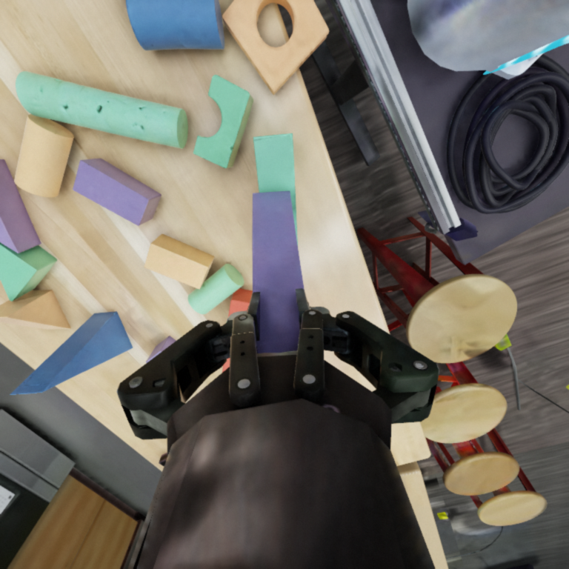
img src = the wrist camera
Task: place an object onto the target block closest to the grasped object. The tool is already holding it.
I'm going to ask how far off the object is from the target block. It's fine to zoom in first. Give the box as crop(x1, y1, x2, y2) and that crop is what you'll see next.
crop(170, 90, 440, 360)
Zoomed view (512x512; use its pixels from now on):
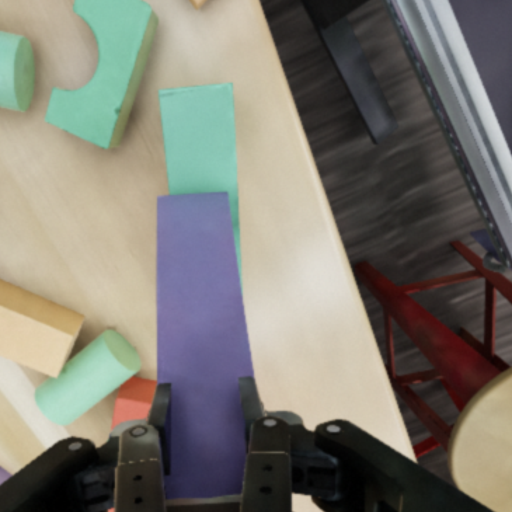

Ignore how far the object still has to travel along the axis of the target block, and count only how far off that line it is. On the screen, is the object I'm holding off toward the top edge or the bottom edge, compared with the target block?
bottom

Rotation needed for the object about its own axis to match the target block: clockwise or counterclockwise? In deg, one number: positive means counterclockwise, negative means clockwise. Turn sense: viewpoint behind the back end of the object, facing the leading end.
1

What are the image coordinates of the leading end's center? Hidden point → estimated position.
[197, 263]

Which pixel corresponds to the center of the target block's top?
[207, 242]

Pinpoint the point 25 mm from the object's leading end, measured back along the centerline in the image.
[196, 276]

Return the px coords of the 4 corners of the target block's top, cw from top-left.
[156, 88], [233, 82], [246, 361], [187, 365]

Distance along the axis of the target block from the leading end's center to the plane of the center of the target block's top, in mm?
Hard to tell when looking along the axis: roughly 0 to 24 mm. A look from the side would settle it.

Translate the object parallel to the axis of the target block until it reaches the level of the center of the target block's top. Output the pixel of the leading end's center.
[197, 262]

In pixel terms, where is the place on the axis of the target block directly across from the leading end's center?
[207, 243]
